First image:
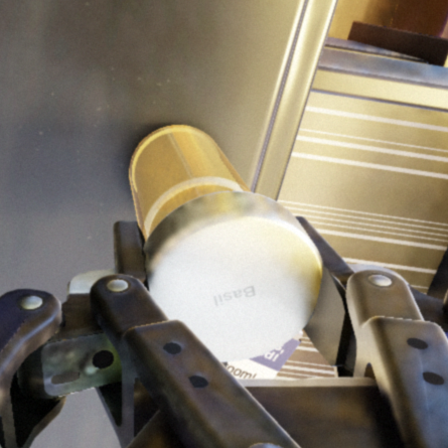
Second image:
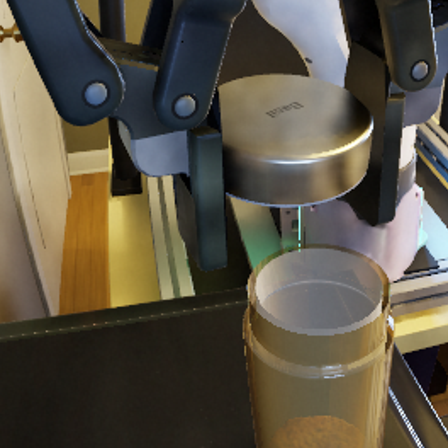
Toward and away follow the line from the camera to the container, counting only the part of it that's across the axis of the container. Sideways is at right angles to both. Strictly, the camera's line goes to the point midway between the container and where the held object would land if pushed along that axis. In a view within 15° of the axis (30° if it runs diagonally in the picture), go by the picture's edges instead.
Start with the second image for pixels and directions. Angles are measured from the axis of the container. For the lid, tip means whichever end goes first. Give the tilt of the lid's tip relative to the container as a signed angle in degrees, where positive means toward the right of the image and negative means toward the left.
-2°
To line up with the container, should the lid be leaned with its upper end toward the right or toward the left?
Its upper end should be leaned toward the left.
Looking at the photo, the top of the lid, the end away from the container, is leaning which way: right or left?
right
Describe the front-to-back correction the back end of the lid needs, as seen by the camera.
Leaning away from the camera
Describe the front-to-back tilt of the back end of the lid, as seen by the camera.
Leaning toward the camera
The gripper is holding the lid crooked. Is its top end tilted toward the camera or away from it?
toward
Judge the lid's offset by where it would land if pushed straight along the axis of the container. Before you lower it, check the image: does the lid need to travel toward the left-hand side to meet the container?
No
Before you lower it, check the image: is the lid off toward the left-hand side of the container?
Yes
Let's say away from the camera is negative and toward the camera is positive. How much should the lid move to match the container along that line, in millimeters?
+10.4 mm
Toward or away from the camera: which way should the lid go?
Toward the camera
